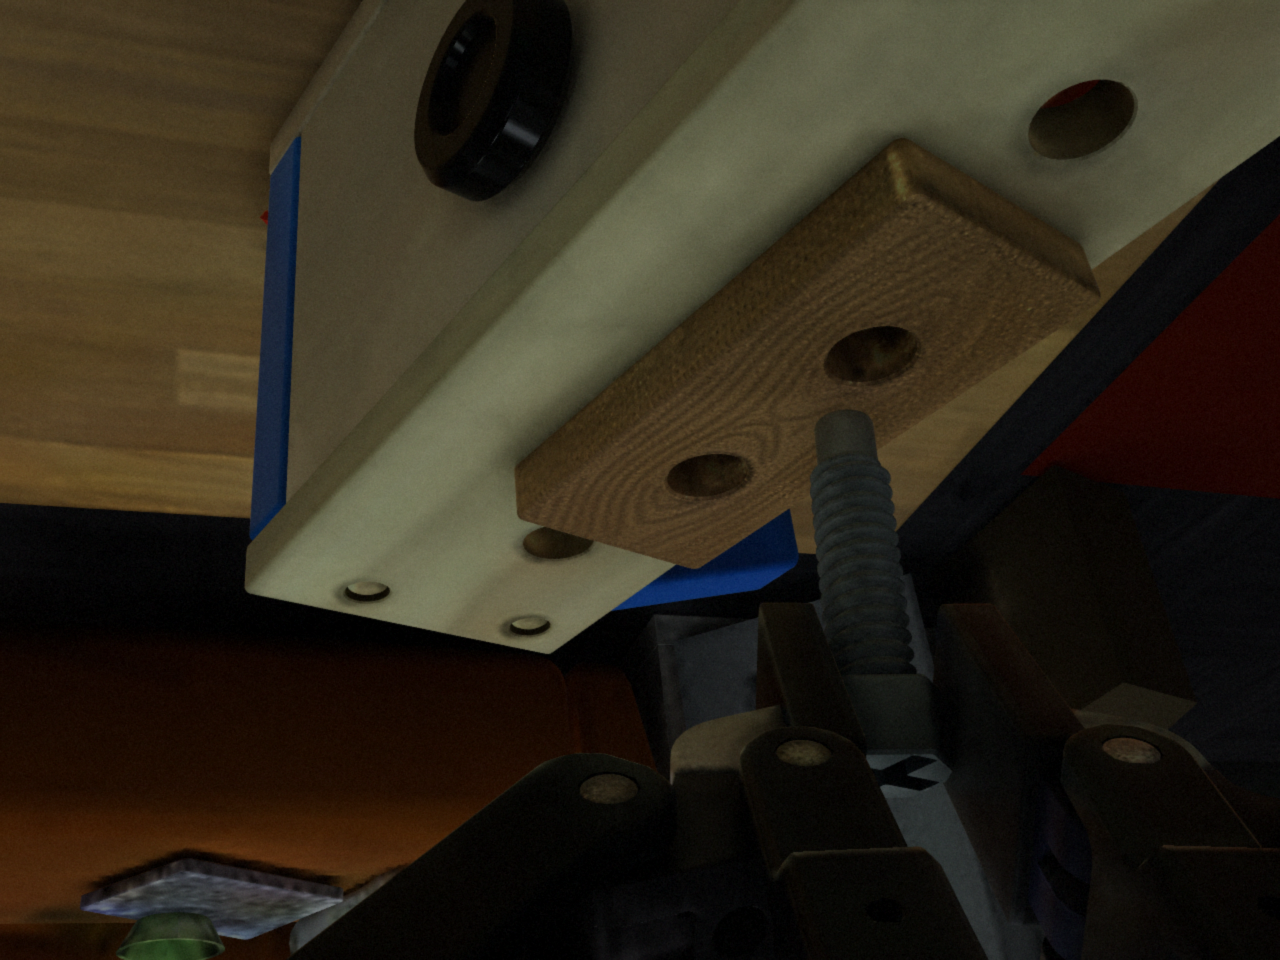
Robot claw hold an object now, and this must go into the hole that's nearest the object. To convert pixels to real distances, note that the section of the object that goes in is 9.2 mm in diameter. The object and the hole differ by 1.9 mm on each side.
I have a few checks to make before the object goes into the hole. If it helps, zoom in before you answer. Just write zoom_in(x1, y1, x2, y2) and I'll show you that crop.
zoom_in(690, 300, 1040, 650)
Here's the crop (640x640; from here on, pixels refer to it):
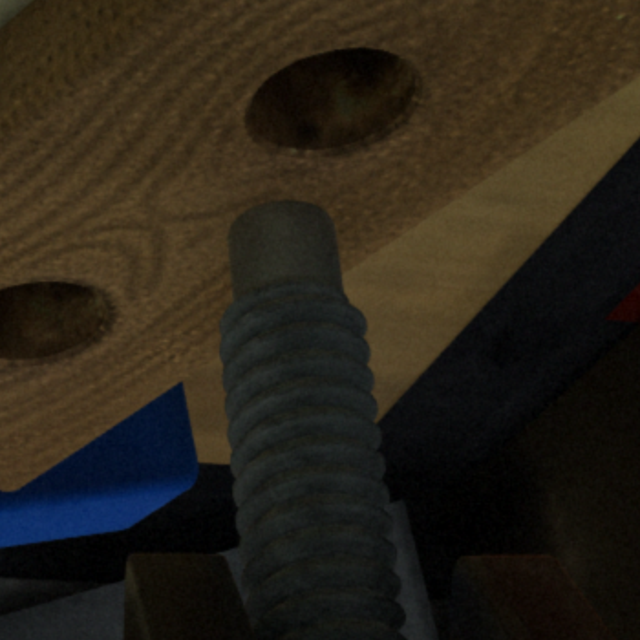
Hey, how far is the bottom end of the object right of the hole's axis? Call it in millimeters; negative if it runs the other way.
-6.2
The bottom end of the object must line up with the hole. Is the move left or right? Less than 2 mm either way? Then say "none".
right
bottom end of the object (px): (280, 227)
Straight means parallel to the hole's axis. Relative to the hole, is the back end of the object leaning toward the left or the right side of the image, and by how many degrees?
Toward the left side, 5 degrees
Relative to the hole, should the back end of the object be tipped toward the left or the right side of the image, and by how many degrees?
Toward the right side, 5 degrees
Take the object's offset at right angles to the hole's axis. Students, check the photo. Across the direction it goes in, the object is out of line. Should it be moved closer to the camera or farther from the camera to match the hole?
Closer
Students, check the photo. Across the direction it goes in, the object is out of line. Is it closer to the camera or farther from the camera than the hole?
Farther
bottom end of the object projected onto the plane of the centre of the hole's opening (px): (261, 147)
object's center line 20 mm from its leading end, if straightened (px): (331, 449)
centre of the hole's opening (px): (333, 104)
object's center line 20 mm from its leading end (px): (305, 450)
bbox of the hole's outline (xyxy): [250, 51, 417, 154]
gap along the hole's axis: 7.8 mm
